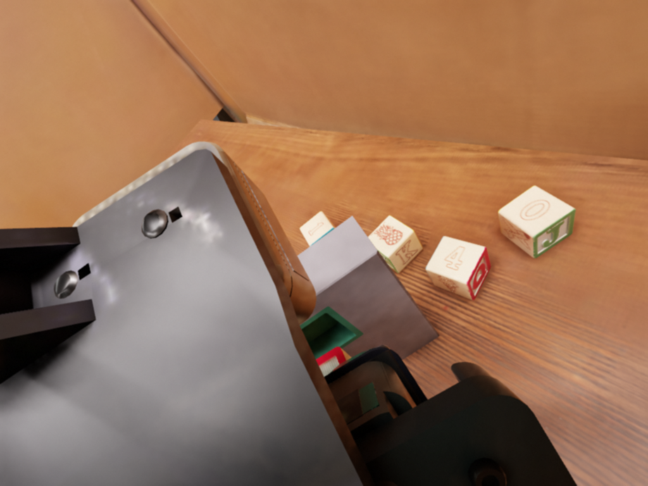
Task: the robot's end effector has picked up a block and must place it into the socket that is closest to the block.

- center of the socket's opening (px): (315, 342)
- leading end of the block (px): (326, 370)
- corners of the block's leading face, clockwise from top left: (287, 376), (338, 344), (362, 365), (316, 393)
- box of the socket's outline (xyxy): [269, 312, 356, 368]
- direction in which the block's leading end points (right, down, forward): [-0.32, -0.59, 0.74]
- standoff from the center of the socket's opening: 1.52 cm
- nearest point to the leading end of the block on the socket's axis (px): (325, 368)
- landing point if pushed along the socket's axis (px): (317, 345)
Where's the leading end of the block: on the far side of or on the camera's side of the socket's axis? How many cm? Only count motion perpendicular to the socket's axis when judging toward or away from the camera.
0.27 cm to the far side
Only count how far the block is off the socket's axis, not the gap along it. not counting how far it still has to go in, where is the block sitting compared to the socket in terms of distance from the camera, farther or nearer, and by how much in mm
farther, 2.7 mm
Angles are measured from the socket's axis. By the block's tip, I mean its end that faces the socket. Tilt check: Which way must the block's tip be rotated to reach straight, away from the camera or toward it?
The tip must be rotated 3.1° toward the camera.
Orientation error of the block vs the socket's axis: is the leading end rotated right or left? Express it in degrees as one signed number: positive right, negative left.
0.5
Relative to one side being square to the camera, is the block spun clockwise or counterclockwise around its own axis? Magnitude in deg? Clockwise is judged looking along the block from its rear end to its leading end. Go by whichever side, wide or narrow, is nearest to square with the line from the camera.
17.4° counterclockwise
